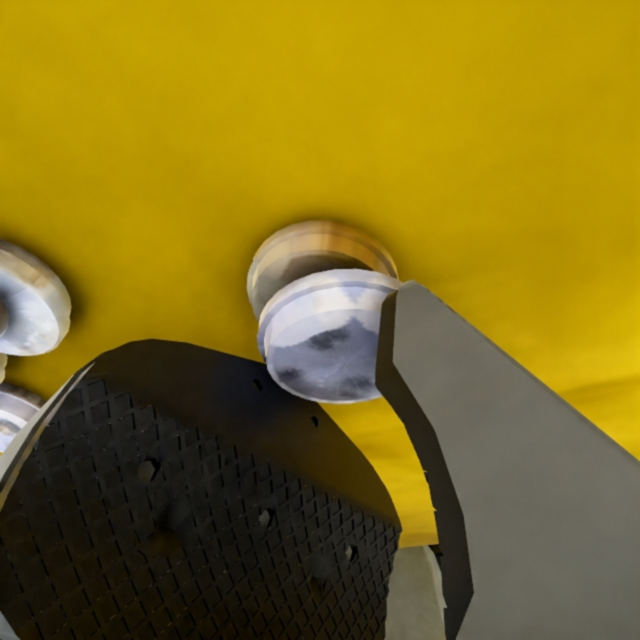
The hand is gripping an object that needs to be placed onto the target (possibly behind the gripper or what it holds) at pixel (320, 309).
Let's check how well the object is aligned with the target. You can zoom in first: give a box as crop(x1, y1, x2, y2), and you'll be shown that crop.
crop(240, 150, 530, 440)
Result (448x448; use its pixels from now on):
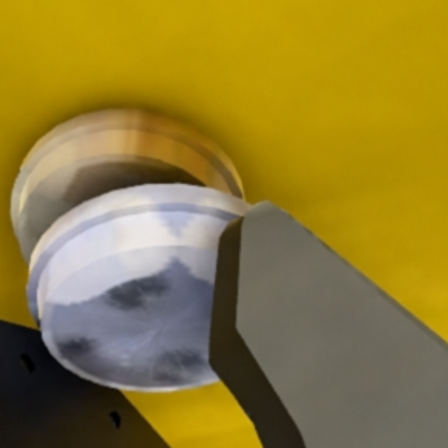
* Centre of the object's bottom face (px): (158, 276)
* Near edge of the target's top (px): (130, 153)
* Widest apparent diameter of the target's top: 220 px
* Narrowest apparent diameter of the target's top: 164 px
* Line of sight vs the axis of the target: 42 degrees
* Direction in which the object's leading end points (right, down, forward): [-0.02, -0.75, 0.67]
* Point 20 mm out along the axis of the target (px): (105, 401)
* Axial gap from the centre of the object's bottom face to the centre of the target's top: 5 mm
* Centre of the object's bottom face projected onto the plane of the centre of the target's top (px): (160, 245)
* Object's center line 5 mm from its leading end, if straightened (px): (156, 312)

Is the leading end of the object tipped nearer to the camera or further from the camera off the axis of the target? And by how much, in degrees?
Nearer, 5 degrees

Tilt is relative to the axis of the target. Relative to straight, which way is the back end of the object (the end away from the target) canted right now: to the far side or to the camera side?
Far side

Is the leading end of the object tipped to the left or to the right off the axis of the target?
Left

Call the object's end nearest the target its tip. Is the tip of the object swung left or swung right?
It's swung left.
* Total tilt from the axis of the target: 8 degrees
